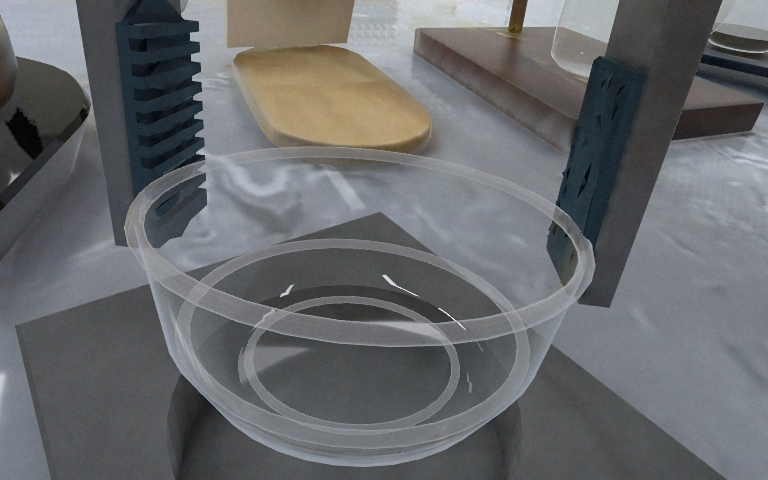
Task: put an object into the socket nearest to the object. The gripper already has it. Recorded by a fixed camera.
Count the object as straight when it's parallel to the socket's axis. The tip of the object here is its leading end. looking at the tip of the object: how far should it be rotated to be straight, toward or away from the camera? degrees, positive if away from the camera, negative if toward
+9°
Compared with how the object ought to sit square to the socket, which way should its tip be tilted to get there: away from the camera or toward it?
Away from the camera
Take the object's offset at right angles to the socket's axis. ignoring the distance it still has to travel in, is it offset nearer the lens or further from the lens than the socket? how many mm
further from the lens, 1.3 mm
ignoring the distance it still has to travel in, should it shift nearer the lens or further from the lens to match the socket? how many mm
nearer the lens, 1.3 mm
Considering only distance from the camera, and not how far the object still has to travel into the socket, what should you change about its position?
Move it closer to the camera
